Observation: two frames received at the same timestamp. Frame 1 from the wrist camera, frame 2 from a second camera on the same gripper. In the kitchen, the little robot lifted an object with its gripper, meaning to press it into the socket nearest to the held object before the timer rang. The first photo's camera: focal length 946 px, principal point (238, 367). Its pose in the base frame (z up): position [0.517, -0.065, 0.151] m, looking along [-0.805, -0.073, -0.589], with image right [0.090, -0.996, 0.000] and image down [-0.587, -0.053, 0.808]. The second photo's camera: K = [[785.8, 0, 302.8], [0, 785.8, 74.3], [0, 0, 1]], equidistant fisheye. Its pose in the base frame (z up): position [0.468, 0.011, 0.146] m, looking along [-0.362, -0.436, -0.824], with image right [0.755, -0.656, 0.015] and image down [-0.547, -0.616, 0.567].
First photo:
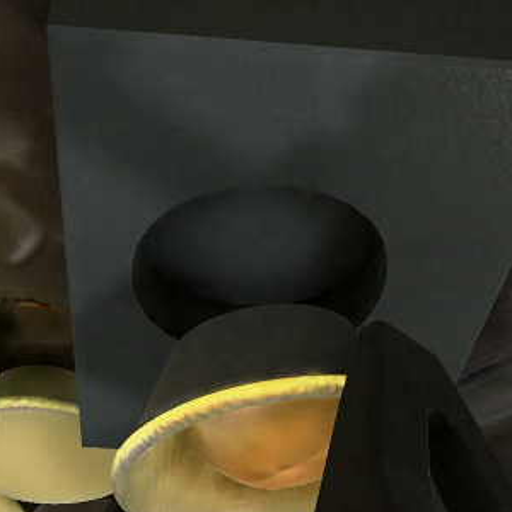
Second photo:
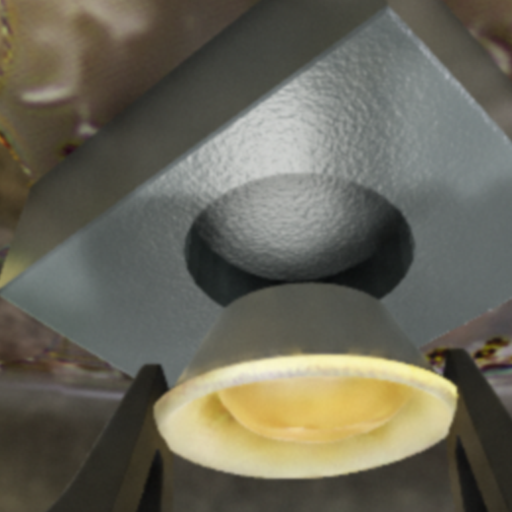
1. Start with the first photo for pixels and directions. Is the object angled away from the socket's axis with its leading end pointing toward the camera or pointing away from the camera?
toward
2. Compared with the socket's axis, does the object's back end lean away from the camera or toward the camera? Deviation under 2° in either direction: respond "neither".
away
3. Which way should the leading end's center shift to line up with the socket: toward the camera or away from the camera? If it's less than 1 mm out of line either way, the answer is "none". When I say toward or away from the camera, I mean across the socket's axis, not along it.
none
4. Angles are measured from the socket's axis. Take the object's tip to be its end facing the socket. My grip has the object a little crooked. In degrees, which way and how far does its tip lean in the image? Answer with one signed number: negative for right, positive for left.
6.9°
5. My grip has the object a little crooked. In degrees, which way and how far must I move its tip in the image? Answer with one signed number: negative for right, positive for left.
-6.9°
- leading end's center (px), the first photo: (263, 354)
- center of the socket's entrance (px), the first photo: (261, 281)
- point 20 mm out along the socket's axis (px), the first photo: (262, 371)
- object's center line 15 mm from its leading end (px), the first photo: (276, 434)
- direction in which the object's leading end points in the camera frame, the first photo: [-0.12, -0.86, 0.50]
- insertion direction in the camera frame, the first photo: [0.00, -0.81, 0.59]
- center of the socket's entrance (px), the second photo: (299, 258)
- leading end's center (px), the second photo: (303, 323)
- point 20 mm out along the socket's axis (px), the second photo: (300, 337)
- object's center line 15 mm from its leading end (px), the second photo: (306, 396)
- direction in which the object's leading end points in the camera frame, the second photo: [-0.03, -0.69, 0.72]
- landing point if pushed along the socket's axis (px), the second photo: (302, 257)
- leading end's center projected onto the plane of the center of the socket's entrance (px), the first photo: (262, 278)
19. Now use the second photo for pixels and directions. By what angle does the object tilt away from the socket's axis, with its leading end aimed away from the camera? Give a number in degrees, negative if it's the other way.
-9.1
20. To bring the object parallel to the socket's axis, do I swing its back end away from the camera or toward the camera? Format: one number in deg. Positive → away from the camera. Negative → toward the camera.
-9.1
